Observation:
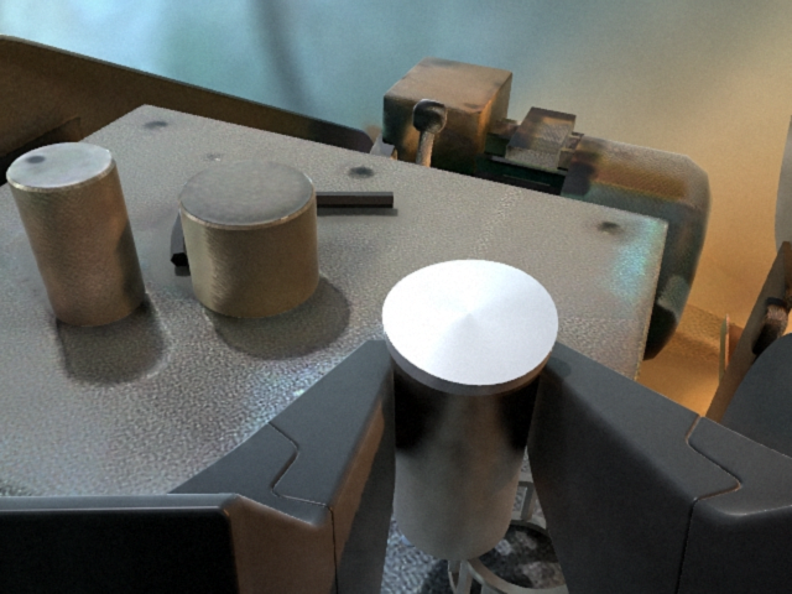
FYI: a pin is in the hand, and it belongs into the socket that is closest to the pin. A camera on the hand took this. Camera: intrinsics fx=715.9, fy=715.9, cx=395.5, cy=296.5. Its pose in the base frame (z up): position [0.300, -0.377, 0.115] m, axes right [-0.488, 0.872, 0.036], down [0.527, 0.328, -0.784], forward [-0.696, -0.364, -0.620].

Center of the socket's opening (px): [528, 531]
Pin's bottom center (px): [452, 505]
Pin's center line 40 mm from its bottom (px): [466, 345]
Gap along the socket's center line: 0.11 cm
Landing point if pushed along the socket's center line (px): [451, 509]
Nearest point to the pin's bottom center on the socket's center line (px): [529, 527]
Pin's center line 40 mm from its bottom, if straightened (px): [477, 324]
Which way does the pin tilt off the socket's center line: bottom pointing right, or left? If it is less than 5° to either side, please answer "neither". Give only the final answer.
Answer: neither
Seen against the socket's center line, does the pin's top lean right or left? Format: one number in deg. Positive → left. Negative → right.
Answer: +1
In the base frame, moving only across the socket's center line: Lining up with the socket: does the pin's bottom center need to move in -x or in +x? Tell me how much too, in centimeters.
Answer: -x, 0.28 cm
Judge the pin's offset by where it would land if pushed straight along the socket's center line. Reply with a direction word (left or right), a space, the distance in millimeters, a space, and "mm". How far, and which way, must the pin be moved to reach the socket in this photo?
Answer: right 13.1 mm
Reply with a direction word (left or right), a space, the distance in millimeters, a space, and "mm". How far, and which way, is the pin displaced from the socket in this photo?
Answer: left 13.1 mm
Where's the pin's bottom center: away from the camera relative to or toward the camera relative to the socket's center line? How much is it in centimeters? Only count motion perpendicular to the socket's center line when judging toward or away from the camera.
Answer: Away, 0.04 cm
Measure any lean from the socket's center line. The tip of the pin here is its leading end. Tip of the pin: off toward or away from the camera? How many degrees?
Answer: Away, 6°
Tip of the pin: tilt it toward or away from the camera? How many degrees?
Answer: Toward, 6°
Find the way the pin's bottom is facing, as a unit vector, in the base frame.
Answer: [-0.11, -0.01, -0.99]
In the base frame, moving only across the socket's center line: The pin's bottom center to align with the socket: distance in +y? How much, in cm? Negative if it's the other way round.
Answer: +1.28
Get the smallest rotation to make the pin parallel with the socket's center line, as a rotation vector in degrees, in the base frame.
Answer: [1, -6, 0]
